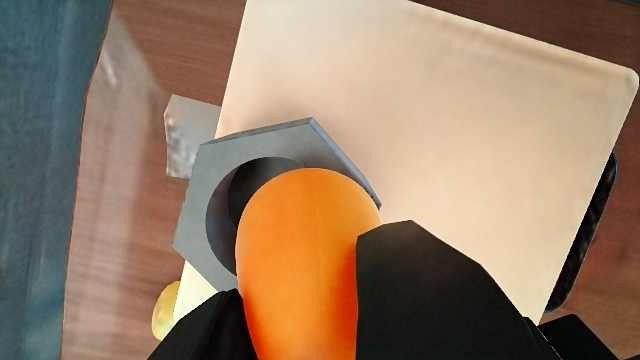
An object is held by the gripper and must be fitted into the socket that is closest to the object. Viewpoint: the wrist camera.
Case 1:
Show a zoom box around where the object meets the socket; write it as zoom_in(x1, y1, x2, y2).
zoom_in(140, 30, 470, 360)
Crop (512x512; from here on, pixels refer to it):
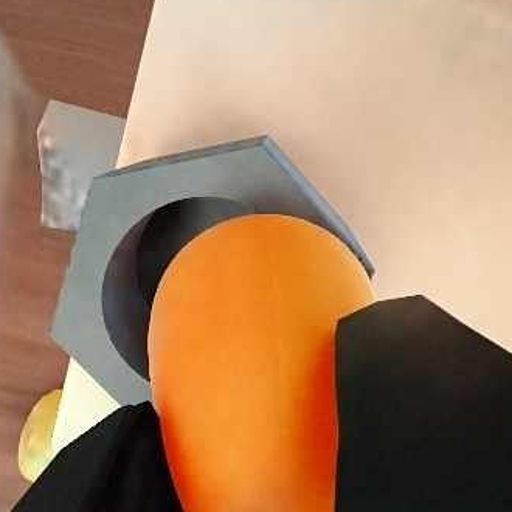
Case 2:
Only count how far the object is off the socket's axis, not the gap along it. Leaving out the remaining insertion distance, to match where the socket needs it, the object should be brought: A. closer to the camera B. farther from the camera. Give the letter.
B
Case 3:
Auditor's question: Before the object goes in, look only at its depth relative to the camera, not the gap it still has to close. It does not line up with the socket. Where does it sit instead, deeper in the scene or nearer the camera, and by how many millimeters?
Nearer the camera, 2.4 mm
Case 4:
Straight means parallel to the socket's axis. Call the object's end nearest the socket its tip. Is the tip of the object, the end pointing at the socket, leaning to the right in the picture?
No
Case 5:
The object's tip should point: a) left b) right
b
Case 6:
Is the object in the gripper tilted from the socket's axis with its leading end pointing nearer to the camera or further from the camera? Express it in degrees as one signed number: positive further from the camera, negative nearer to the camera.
-13
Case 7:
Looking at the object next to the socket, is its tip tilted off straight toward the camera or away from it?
Its tip is tilted off toward the camera.
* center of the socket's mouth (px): [209, 303]
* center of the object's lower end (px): [266, 313]
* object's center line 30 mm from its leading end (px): [279, 447]
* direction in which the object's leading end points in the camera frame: [-0.07, -0.42, 0.91]
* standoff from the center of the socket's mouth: 5.6 mm
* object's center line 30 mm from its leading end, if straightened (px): [260, 395]
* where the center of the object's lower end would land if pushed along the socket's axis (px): [267, 303]
